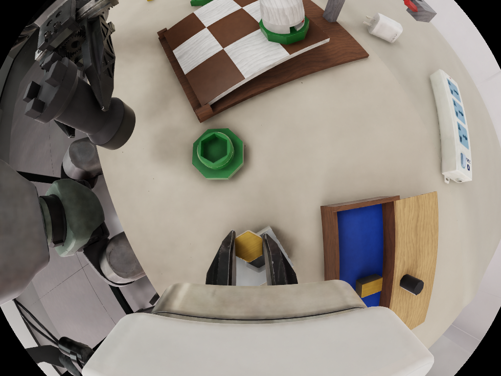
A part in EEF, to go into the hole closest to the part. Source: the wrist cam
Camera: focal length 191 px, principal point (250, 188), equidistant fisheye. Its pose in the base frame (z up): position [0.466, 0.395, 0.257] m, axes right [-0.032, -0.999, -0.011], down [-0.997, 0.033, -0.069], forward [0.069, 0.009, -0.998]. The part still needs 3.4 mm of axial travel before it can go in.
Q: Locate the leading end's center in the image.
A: (248, 243)
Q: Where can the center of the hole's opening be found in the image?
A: (258, 258)
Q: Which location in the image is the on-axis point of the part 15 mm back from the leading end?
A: (248, 246)
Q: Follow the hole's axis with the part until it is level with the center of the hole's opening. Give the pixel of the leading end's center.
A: (248, 242)
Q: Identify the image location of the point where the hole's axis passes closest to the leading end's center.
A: (258, 260)
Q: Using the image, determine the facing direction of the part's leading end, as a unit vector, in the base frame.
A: [-0.10, 0.02, -0.99]
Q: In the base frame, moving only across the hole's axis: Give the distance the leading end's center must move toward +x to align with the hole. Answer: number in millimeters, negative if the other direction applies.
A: -14.2
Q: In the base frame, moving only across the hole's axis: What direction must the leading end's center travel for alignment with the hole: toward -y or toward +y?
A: -y
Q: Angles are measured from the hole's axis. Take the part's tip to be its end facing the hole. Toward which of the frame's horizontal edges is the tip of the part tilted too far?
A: Toward the bottom edge
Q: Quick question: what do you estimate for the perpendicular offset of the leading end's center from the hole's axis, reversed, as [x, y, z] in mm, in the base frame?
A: [-14.2, -7.6, 0.0]
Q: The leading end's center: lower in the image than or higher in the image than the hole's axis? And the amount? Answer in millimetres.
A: Higher, 14.0 mm
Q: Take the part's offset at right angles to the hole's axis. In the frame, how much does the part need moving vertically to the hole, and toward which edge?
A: 14.0 mm, toward the bottom edge
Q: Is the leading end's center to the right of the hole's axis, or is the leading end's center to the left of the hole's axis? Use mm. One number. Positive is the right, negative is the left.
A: -8.1
